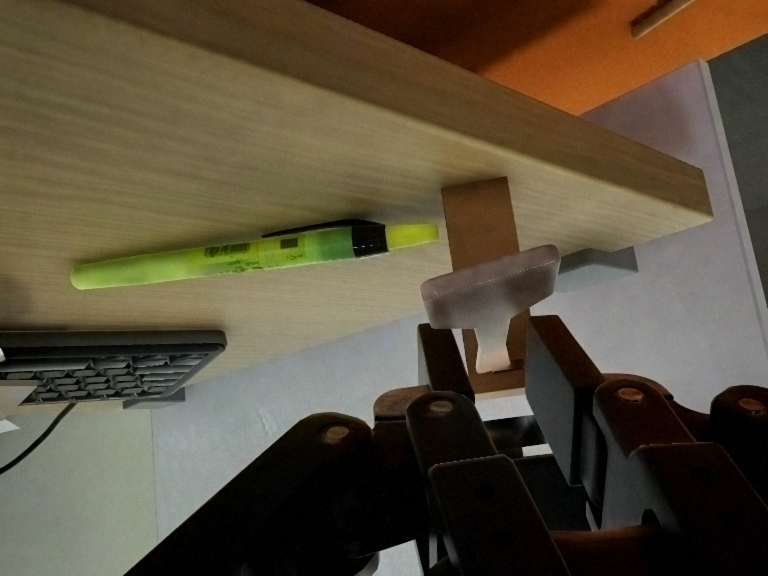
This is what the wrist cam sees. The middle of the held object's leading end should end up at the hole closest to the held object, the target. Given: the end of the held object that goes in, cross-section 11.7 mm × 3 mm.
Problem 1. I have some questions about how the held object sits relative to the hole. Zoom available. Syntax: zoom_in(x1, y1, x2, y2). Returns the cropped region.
zoom_in(440, 320, 540, 420)
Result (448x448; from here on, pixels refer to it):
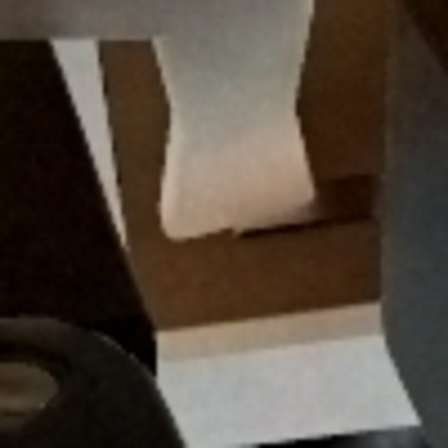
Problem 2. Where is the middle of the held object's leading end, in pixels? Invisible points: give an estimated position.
(237, 205)
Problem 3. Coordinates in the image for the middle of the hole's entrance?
(305, 206)
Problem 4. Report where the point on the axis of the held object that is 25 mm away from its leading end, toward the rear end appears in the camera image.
(235, 170)
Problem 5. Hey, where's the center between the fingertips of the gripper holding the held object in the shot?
(213, 161)
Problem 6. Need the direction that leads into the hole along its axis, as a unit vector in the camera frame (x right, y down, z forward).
[0.17, 0.20, 0.96]
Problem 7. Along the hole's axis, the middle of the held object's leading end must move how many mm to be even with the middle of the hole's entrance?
Hard to tell when looking along the axis: probably 0 to 26 mm. A look from the side would help.
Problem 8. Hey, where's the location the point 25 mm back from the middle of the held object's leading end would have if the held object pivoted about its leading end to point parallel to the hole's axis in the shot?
(227, 169)
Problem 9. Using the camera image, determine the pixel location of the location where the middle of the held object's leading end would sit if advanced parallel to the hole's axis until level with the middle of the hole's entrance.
(240, 216)
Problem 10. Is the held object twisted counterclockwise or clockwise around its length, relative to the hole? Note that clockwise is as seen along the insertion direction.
counterclockwise
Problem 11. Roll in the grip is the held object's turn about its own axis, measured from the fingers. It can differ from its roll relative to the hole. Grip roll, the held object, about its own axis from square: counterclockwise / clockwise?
counterclockwise
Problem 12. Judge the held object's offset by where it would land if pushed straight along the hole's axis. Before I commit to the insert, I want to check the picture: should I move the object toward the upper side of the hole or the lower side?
Move it toward the upper side in the picture.
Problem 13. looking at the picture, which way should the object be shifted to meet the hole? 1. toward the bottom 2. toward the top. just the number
2
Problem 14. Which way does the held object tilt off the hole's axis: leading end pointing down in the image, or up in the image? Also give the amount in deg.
0°
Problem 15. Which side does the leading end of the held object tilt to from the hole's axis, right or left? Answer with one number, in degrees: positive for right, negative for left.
-1
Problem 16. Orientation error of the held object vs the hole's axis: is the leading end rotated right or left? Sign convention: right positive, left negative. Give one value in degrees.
-1
